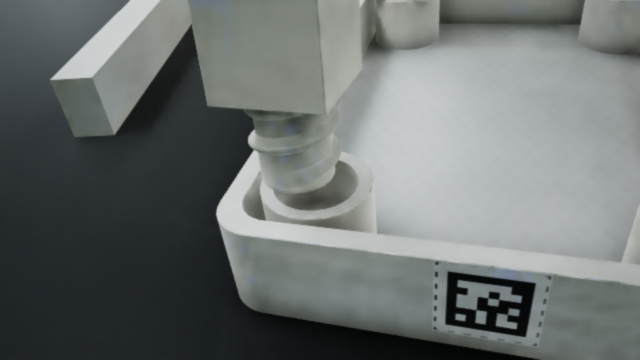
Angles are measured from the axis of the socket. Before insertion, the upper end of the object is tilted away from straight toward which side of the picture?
Right

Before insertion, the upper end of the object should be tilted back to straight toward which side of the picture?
Left

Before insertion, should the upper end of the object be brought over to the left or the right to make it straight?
left

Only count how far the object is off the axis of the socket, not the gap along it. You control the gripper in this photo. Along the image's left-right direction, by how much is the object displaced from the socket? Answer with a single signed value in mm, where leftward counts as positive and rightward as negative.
+4.3 mm

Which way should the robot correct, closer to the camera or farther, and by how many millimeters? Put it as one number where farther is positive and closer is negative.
+3.9 mm

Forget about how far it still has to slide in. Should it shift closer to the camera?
No

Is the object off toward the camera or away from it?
toward

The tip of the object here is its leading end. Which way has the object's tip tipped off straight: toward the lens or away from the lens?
Toward the lens, by 6°.
